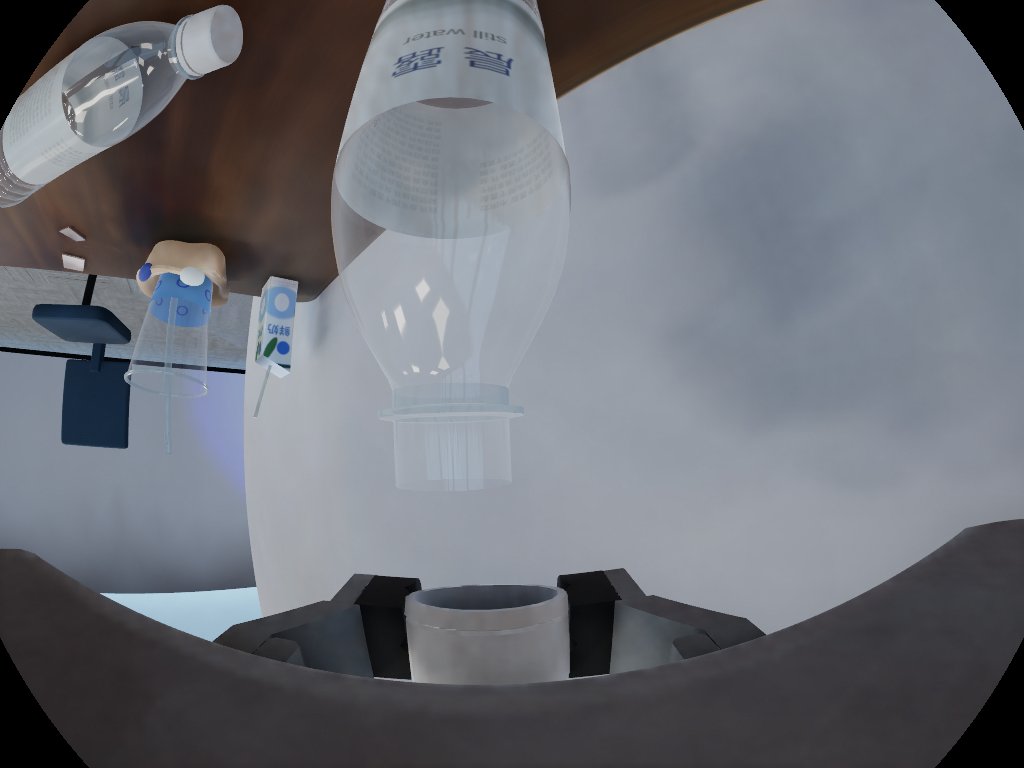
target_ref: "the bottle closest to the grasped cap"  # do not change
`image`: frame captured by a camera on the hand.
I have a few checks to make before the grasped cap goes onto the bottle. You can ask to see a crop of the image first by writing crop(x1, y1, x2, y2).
crop(280, 270, 730, 720)
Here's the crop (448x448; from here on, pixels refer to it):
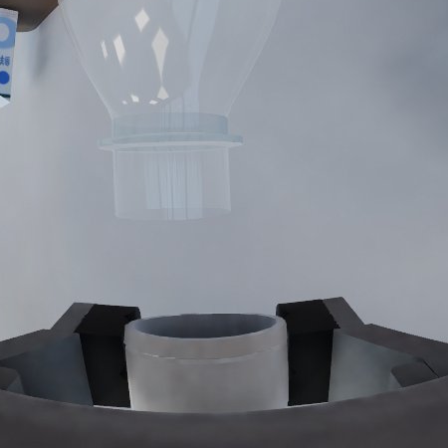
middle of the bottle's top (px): (170, 149)
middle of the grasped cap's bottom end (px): (205, 323)
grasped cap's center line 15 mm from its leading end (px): (209, 394)
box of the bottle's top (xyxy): [97, 143, 242, 153]
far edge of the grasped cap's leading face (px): (201, 312)
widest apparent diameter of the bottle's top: 145 px
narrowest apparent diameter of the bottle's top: 9 px
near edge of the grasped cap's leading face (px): (210, 340)
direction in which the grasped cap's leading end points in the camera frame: [-0.05, -0.94, 0.35]
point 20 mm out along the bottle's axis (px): (174, 237)
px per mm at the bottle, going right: 4.4
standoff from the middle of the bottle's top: 35.2 mm
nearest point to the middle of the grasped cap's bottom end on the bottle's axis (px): (178, 299)
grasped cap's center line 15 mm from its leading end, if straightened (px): (209, 387)

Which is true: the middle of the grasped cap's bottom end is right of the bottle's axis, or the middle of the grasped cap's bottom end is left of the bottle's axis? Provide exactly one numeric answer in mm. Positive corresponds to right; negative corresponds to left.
5.2

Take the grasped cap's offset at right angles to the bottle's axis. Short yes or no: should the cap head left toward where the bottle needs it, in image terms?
Yes

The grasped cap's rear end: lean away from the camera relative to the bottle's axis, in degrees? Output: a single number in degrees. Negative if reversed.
-12

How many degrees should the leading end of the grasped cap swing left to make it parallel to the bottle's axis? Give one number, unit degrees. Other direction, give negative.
2

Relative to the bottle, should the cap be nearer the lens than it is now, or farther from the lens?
Farther

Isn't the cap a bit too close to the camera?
Yes
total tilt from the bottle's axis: 12°
